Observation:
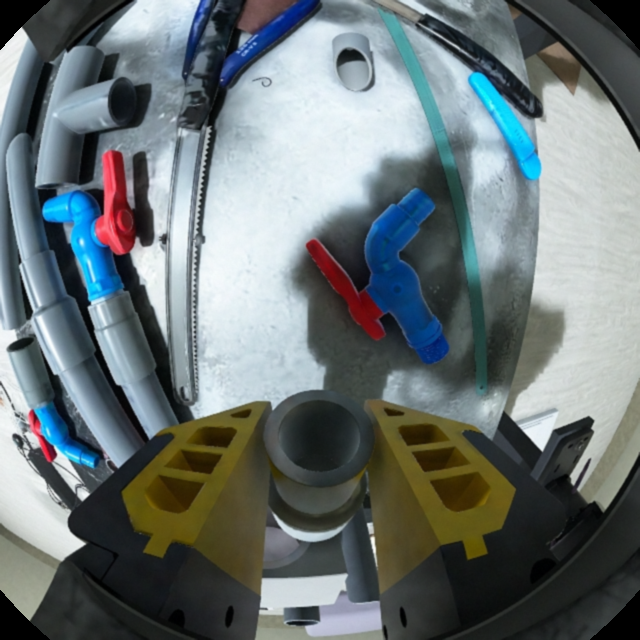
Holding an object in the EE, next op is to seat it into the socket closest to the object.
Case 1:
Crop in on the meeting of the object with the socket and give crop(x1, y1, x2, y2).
crop(150, 300, 490, 640)
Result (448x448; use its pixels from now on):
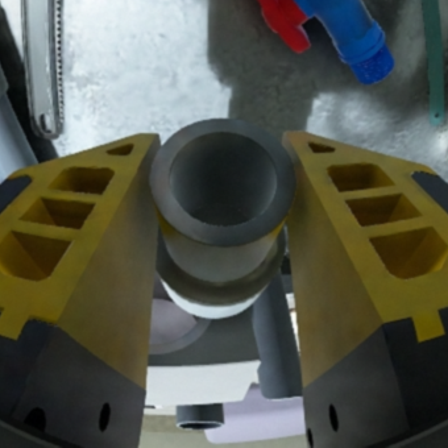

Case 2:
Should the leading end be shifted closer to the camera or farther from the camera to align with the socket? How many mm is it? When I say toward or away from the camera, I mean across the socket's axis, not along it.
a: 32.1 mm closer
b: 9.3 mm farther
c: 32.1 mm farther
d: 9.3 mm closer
d

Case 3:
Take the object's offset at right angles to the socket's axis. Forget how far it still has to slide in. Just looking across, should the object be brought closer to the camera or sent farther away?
closer

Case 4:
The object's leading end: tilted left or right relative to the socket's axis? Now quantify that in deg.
3° right

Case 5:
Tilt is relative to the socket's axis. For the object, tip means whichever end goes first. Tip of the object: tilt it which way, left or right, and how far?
3° to the left

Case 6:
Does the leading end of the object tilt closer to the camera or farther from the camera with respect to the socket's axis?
Farther

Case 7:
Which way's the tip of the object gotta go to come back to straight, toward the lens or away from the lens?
Toward

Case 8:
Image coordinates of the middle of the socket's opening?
(149, 299)

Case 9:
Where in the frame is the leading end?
(213, 269)

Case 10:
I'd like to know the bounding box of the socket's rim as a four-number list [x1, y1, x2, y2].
[97, 259, 203, 344]

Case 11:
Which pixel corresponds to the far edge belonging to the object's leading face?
(211, 223)

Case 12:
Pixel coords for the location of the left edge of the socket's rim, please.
(97, 294)

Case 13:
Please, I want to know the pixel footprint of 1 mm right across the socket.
2.5

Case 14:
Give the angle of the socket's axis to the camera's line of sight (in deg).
31

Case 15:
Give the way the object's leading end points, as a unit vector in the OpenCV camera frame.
[-0.05, 0.76, 0.64]

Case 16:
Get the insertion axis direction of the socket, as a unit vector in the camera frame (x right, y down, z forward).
[-0.08, 0.95, 0.31]

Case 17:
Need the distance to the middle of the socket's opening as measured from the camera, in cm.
16.3 cm

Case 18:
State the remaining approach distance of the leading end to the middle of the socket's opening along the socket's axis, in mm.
10.1 mm

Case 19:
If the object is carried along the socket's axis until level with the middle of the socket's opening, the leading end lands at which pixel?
(212, 282)

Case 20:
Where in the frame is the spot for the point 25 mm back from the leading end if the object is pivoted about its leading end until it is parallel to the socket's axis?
(218, 230)

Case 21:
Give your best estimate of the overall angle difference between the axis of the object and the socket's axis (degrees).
22
